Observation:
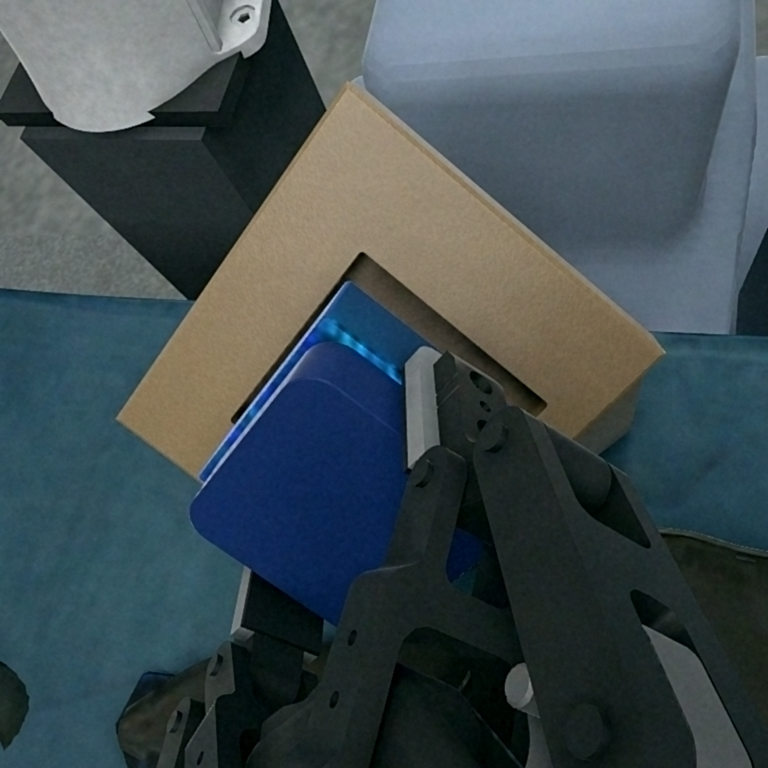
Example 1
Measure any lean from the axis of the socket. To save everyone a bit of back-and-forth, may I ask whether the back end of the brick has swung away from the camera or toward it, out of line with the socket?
Away
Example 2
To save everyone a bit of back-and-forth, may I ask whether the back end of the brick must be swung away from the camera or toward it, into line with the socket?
Toward
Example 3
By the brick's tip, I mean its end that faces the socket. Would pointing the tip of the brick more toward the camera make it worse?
Yes
